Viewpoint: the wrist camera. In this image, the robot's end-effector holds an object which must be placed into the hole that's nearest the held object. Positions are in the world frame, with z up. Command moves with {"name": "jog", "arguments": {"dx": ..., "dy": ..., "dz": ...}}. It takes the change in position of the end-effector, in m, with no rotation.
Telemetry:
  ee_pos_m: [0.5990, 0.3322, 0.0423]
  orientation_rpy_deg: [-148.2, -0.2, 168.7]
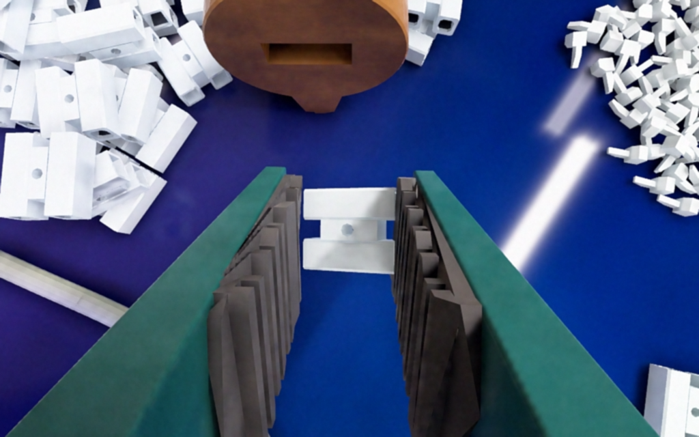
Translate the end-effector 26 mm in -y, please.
{"name": "jog", "arguments": {"dx": 0.0000, "dy": -0.0260, "dz": 0.0000}}
